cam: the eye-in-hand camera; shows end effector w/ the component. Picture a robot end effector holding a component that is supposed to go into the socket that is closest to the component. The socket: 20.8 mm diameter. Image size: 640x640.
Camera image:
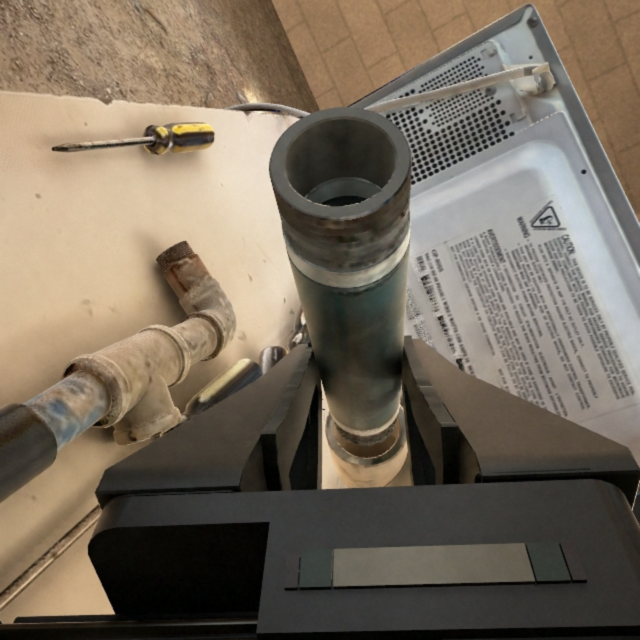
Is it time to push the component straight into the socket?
Not yet. Swing the component's rear end 6 deg away from the camera, pivoting on its leading end. Then slide it straight in.
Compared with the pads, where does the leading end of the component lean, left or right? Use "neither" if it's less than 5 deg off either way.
neither
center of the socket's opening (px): (366, 426)
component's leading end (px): (365, 415)
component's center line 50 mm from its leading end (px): (359, 354)
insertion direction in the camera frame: [0.11, 0.52, 0.85]
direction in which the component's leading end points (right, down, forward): [0.10, 0.44, 0.89]
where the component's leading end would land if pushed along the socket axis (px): (366, 426)
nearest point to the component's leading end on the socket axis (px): (365, 415)
